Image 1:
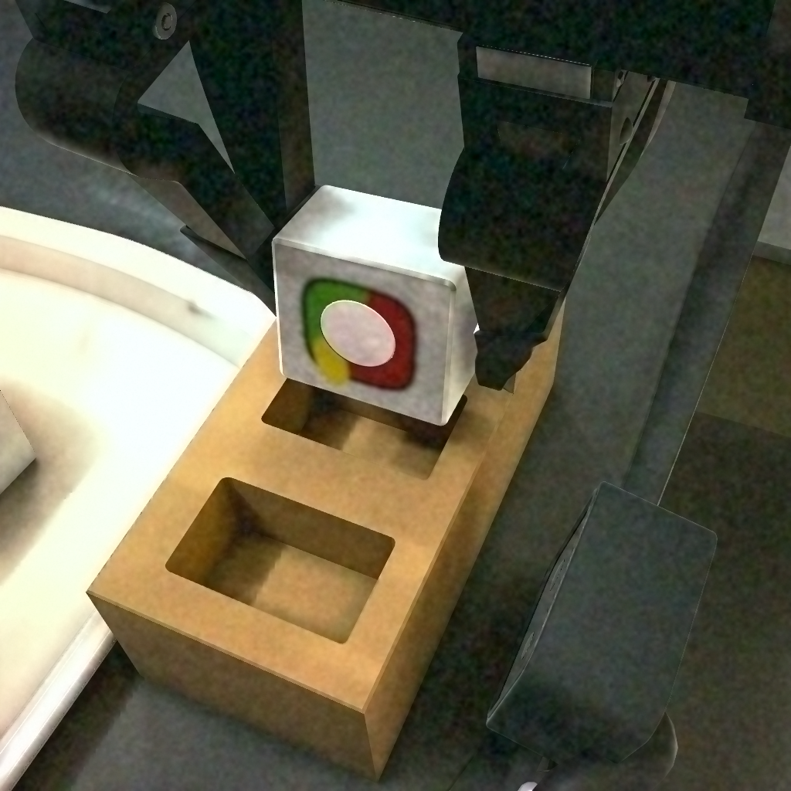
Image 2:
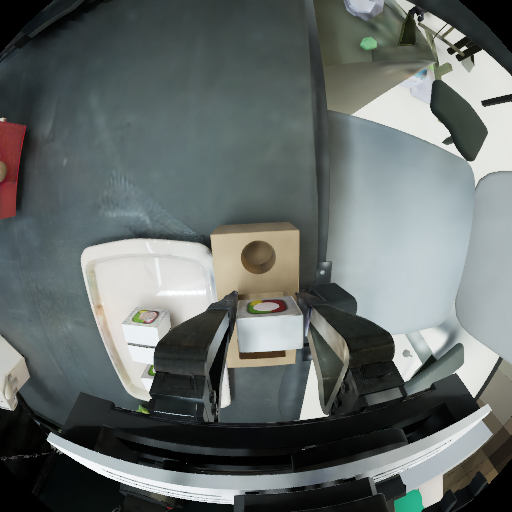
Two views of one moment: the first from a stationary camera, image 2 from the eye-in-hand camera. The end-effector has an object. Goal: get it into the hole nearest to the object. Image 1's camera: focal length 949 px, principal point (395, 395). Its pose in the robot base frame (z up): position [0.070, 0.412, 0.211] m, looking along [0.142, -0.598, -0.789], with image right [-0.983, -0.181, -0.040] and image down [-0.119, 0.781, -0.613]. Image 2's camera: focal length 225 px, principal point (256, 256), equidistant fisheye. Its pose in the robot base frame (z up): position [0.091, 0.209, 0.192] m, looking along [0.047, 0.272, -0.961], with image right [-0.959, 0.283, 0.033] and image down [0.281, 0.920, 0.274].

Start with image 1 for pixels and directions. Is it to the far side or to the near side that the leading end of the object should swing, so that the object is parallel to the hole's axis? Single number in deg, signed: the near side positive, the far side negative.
-8
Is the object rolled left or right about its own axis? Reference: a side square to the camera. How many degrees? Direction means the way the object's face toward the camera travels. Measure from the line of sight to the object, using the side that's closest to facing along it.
left, 23 deg
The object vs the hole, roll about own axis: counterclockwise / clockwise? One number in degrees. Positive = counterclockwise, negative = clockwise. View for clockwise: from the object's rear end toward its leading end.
1
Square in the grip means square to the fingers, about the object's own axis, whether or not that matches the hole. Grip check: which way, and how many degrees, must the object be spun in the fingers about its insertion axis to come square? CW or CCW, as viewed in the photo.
CW 4°
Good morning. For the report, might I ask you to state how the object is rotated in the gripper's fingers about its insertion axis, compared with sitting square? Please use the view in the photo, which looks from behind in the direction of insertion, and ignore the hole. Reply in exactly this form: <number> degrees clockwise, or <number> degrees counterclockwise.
4 degrees counterclockwise
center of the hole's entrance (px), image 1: (364, 409)
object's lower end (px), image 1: (380, 371)
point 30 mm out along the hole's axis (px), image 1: (354, 317)
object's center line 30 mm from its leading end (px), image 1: (382, 255)
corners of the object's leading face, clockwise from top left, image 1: (323, 320), (480, 365), (445, 430), (278, 377)
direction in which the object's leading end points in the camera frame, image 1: [-0.02, 0.72, 0.69]
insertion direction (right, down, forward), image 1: [0.04, 0.61, 0.79]
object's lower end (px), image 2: (266, 311)
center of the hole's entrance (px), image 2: (260, 307)
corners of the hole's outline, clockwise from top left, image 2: (232, 294), (287, 291), (287, 319), (235, 322)
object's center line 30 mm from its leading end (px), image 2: (269, 330)
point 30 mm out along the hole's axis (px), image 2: (263, 330)
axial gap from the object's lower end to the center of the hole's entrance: 11.4 mm
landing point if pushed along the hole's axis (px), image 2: (264, 304)
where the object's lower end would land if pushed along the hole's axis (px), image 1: (383, 404)
